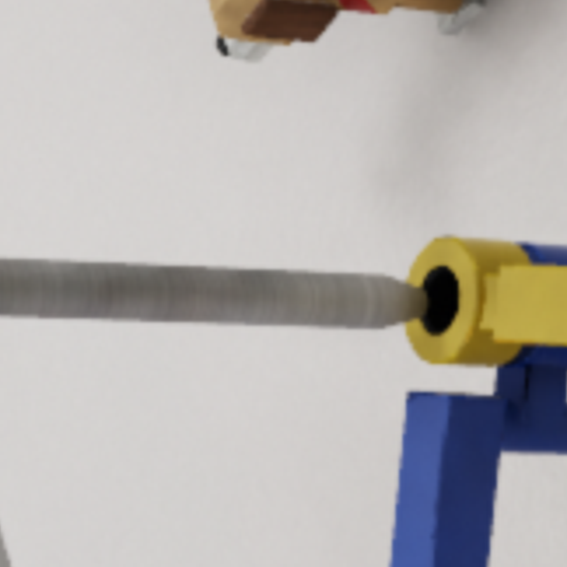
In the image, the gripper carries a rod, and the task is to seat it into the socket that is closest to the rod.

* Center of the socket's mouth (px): (438, 300)
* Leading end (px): (419, 303)
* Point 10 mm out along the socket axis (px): (361, 296)
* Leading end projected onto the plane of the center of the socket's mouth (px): (429, 304)
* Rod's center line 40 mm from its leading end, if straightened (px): (95, 286)

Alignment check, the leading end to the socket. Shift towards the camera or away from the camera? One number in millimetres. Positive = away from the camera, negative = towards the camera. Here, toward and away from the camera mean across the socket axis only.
-1.6

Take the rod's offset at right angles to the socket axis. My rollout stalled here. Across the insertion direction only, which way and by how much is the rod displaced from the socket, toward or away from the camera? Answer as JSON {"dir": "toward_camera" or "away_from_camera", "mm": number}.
{"dir": "away_from_camera", "mm": 1.6}
